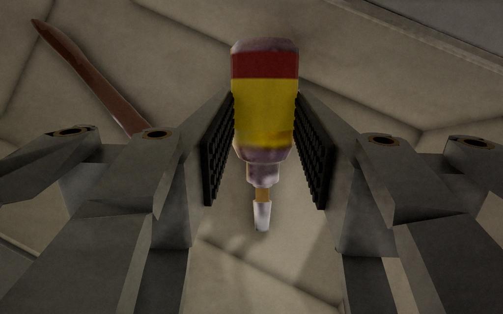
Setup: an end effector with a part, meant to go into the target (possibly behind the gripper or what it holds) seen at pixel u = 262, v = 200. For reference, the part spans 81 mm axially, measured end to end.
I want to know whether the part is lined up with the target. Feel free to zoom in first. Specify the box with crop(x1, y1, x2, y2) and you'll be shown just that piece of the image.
crop(220, 130, 320, 230)
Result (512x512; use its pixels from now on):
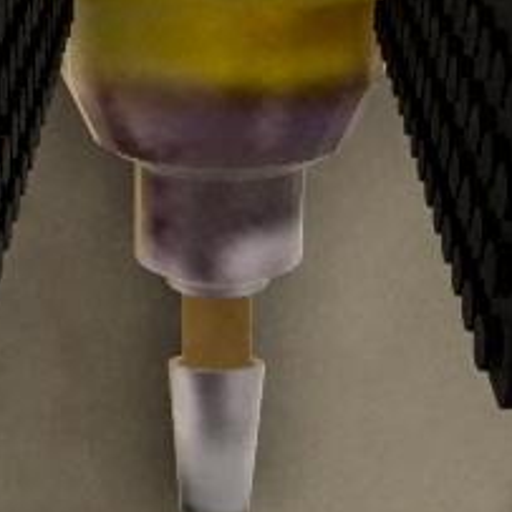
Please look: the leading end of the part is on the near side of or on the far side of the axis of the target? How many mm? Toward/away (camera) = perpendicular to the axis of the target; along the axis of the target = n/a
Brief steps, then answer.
Leading end at [216, 355], target at [216, 362]
Gap along the axis ≈ 1.6 mm
Pushed straight in, it lands at [216, 370]
Its miss has a component of 7.1 px to the near side
Scale that way ≈ 1.8 px/mm
Offset = 7.1 / 1.8 = 3.9 mm
Final answer: Near side, 3.9 mm
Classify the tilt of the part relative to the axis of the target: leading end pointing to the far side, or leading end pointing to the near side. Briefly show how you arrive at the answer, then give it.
If it were straight, the part would be seen about 79° from end-on
It's seen about 66° from end-on
Its rear end leans 79 - 66 = 13° to the near side, so its leading end points to the far side
Final answer: Far side
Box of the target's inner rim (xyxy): [177, 355, 256, 370]
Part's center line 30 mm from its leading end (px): [221, 85]
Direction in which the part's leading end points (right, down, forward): [-0.01, 0.97, 0.26]
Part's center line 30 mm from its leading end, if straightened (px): [220, 78]
